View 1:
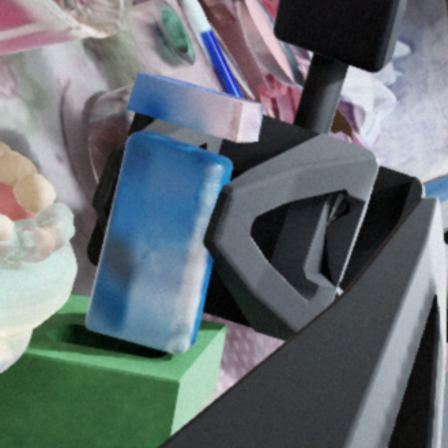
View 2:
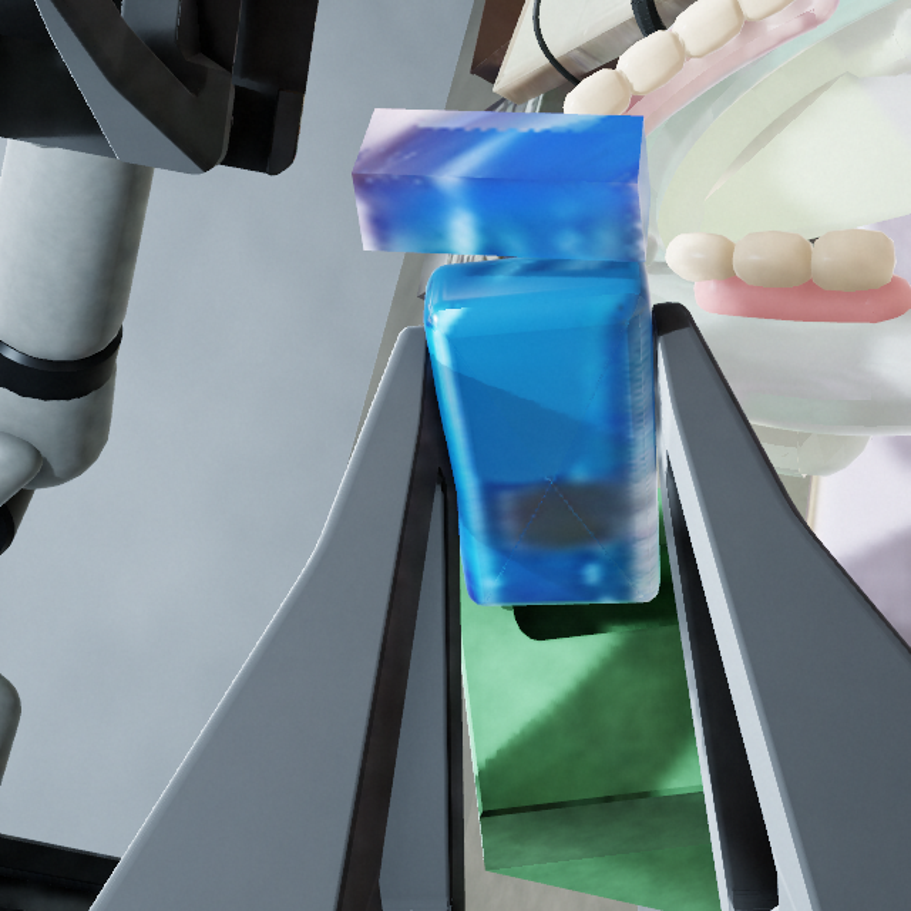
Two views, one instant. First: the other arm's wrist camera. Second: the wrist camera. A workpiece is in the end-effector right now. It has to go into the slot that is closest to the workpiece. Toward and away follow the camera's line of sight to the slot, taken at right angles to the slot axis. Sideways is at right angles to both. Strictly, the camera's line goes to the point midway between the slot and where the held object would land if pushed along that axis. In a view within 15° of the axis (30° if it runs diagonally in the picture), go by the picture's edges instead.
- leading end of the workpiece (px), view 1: (139, 340)
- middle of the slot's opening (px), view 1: (111, 340)
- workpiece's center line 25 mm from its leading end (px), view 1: (157, 246)
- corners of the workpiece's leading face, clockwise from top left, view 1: (81, 332), (101, 322), (196, 347), (180, 358)
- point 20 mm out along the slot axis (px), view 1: (124, 265)
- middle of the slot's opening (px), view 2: (613, 590)
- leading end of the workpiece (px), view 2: (561, 579)
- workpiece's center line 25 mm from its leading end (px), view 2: (560, 461)
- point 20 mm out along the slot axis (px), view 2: (622, 501)
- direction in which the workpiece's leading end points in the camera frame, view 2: [0.08, 0.64, 0.76]
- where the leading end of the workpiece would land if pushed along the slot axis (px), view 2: (561, 587)
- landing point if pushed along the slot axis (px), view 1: (138, 347)

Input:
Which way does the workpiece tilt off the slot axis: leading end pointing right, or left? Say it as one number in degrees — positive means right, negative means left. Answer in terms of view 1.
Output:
-1

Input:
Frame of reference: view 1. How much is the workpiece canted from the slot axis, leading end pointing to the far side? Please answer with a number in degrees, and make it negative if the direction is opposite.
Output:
1

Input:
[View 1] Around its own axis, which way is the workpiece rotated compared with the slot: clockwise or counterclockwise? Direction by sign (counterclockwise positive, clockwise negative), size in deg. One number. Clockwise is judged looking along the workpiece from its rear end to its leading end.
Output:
-8

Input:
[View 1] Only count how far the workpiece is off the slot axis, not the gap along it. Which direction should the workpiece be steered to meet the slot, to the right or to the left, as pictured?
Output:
It should be steered to the left.

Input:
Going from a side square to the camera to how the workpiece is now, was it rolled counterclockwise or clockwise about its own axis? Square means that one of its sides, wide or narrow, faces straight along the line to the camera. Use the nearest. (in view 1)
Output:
clockwise

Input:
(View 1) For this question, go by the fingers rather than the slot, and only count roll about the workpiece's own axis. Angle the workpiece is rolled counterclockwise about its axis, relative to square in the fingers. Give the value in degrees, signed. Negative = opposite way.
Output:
-1

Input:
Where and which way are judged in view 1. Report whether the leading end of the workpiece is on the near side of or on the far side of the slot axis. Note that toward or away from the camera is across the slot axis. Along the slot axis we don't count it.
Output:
near side

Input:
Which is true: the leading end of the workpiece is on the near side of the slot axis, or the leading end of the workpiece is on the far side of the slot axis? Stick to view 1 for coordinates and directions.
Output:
near side
